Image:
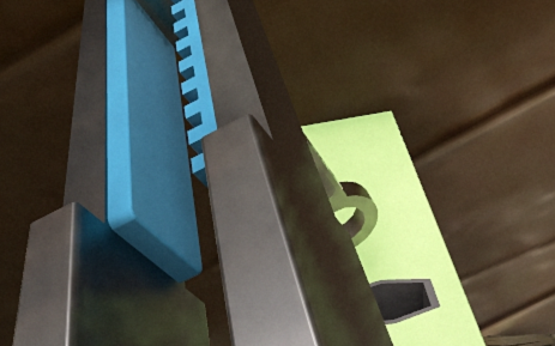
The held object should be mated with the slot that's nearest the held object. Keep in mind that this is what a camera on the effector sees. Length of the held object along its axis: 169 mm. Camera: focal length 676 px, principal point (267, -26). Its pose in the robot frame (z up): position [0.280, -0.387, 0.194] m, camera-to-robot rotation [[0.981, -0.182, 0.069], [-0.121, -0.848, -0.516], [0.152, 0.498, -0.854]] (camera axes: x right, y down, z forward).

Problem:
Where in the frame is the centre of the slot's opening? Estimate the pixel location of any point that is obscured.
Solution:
(386, 301)
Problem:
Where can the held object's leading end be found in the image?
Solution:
(353, 237)
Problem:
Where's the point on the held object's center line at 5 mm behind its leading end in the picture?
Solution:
(345, 226)
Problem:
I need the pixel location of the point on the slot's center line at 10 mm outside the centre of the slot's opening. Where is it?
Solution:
(385, 274)
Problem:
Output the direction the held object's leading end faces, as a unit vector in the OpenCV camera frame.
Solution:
[0.46, 0.72, 0.53]
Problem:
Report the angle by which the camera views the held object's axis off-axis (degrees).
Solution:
37°
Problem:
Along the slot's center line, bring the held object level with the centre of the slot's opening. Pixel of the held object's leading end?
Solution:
(357, 283)
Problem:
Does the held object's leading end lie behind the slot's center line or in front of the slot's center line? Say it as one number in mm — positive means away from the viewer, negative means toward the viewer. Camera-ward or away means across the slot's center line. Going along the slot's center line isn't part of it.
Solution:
4.6
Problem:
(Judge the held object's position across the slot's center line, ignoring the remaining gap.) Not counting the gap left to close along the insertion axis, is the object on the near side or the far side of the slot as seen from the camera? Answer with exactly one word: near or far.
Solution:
far
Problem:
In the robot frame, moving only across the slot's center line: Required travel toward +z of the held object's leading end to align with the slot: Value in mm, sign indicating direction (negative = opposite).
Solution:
5.9
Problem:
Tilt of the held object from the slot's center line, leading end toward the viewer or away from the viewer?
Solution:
Away
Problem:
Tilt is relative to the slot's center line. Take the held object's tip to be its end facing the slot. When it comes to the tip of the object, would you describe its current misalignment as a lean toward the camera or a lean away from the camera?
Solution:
Away
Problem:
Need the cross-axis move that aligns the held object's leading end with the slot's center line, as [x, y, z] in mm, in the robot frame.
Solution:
[5.3, 0.0, 5.9]
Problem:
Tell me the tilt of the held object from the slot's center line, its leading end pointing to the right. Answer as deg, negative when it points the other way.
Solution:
20
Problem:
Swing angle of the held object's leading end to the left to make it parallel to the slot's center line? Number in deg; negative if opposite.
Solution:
20
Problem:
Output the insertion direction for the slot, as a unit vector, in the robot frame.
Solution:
[0.00, -1.00, 0.00]
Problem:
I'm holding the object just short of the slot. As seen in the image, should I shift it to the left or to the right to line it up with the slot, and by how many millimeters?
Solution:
To the right, 6.5 mm
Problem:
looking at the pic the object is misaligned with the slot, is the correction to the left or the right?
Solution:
to the right
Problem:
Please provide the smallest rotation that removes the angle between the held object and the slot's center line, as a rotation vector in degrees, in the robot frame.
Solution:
[-1, 0, -21]
